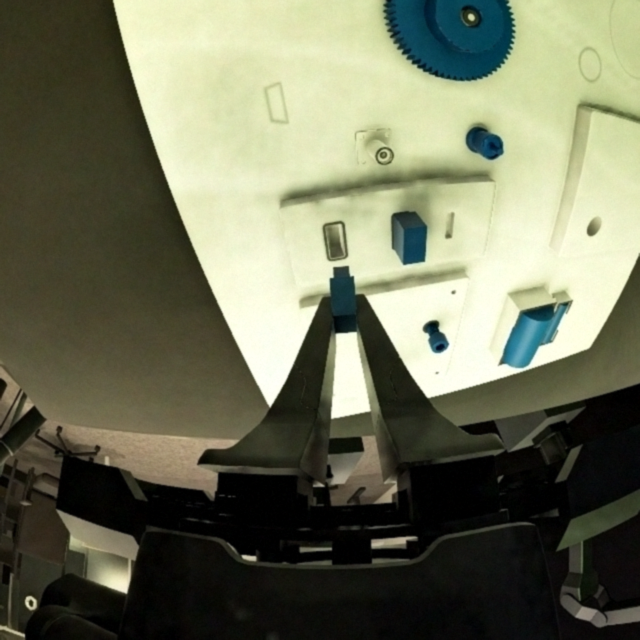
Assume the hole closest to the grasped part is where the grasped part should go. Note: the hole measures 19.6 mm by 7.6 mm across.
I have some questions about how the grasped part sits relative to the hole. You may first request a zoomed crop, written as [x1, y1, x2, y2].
[260, 200, 430, 370]
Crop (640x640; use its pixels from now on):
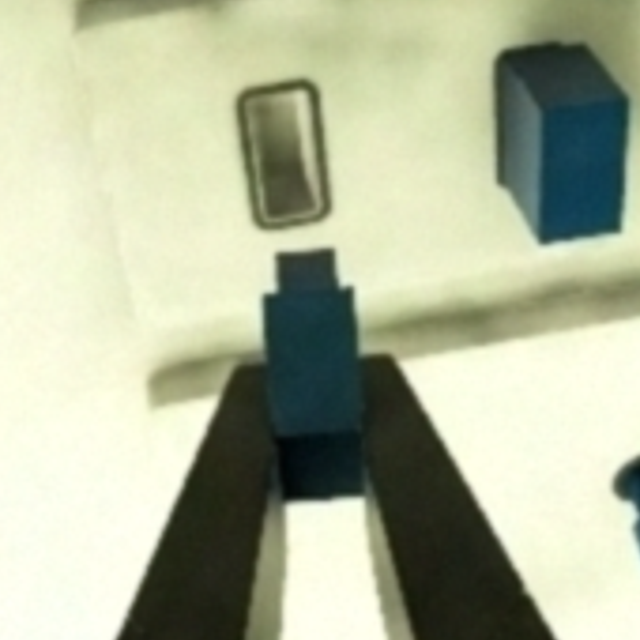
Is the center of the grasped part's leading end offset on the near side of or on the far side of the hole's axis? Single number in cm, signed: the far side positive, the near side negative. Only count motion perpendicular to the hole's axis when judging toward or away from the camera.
0.20
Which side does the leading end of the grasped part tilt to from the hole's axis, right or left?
right
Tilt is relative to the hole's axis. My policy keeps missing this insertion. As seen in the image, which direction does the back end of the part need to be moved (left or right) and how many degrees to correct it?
Right, 8 degrees
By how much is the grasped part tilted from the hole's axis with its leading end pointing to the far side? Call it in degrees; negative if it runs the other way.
2
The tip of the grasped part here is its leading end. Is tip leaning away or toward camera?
away
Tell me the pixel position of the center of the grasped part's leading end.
(312, 314)
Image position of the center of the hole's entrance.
(285, 157)
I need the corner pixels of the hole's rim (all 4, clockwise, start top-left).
(248, 100), (305, 91), (319, 211), (266, 221)
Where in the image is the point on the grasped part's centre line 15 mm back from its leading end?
(317, 398)
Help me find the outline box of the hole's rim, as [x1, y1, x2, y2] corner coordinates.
[248, 91, 319, 221]
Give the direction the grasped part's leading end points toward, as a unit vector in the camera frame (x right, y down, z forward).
[0.01, -0.69, 0.72]
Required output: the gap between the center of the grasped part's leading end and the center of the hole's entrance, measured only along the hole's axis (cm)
3.17 cm
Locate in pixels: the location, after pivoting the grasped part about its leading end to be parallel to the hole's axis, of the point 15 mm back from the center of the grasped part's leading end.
(336, 398)
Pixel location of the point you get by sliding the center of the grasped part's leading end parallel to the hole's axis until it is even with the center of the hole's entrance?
(270, 175)
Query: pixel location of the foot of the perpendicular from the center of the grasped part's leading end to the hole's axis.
(329, 294)
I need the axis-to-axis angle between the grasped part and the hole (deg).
8°
